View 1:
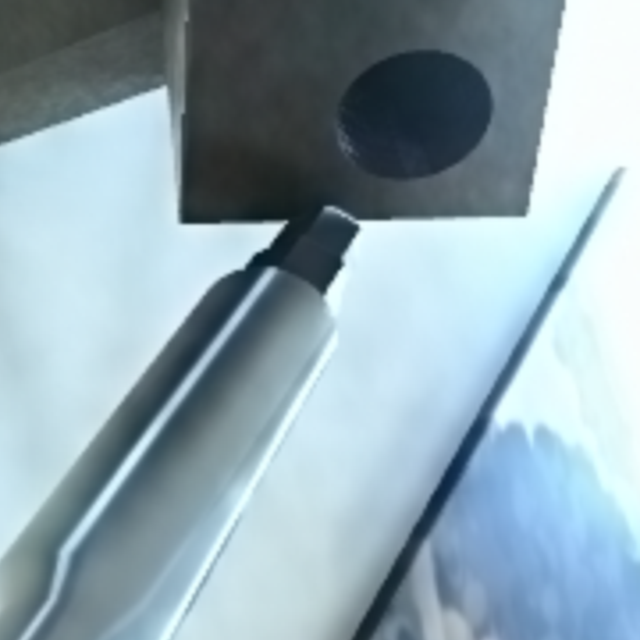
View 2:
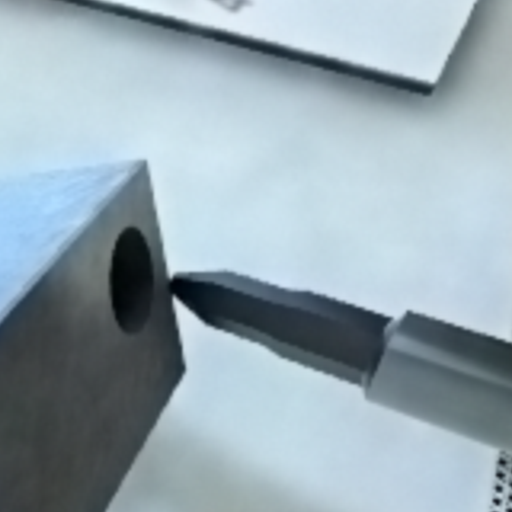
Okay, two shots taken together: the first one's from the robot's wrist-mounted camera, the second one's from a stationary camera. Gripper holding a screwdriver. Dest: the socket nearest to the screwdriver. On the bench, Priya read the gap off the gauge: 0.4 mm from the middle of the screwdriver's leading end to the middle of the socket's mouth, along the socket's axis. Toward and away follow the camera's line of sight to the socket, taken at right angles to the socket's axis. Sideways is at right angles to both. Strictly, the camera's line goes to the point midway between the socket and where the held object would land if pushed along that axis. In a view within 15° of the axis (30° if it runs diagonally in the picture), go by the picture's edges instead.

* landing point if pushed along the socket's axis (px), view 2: (168, 282)
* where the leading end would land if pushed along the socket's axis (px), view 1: (336, 217)

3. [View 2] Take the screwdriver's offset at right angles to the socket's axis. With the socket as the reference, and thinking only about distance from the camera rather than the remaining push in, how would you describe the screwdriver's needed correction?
Closer to the camera

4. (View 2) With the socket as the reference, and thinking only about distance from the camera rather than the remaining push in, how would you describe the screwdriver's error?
Further from the camera than the target
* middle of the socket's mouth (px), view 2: (132, 281)
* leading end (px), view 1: (337, 219)
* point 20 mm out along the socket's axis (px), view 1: (465, 255)
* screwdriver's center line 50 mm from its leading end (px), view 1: (125, 538)

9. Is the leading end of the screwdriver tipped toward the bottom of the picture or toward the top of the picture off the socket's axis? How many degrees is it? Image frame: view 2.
up, 21 degrees
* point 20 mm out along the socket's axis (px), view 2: (363, 270)
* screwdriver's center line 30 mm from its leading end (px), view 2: (485, 390)
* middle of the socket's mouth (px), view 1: (412, 116)
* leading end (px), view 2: (172, 282)

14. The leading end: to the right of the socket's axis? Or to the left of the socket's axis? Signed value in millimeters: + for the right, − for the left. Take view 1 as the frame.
-6.9

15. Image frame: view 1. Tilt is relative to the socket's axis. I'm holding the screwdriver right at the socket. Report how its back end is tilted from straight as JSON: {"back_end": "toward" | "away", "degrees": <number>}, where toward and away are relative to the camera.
{"back_end": "toward", "degrees": 15}

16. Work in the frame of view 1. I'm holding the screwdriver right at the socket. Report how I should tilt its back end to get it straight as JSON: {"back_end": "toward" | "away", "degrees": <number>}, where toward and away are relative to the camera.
{"back_end": "away", "degrees": 15}
